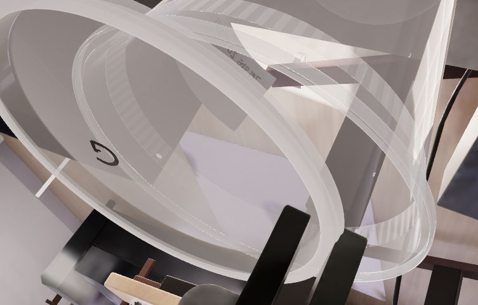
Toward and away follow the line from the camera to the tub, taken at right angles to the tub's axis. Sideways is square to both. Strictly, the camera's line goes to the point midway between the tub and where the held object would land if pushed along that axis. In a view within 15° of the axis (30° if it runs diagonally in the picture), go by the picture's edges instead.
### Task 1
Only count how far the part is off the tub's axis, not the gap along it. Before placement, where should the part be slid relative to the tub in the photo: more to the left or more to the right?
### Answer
It should be slid more to the right.
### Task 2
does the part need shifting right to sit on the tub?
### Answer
yes
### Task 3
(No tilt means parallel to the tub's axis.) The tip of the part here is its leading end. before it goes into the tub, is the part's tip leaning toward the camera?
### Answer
no
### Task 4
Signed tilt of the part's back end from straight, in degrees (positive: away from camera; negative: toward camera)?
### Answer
-3.2°
